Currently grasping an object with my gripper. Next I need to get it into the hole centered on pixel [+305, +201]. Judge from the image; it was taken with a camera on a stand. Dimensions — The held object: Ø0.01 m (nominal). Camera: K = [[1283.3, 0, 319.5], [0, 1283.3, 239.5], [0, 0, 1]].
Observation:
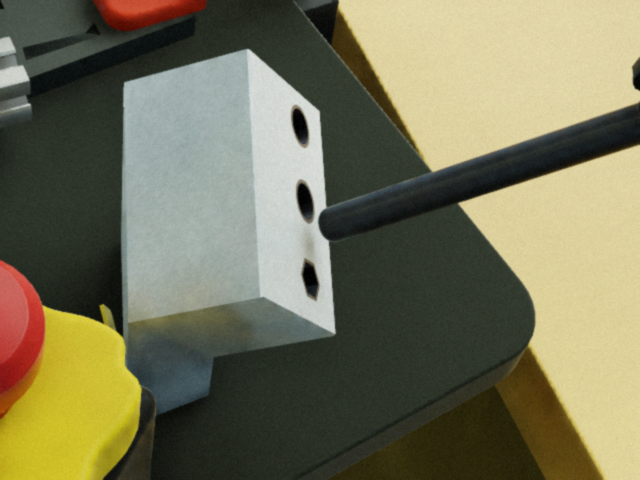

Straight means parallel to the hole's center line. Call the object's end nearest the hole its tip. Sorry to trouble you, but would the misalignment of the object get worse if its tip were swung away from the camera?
Yes
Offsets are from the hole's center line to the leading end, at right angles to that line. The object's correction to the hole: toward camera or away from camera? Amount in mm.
Away from camera, 2.7 mm.
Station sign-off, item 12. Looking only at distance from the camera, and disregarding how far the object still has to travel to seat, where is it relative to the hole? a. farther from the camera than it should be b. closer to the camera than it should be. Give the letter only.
b
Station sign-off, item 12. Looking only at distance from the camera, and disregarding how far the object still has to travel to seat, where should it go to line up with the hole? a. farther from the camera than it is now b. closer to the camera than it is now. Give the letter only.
a
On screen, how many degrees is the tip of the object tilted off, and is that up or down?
6°, down
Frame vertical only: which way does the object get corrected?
Toward the top
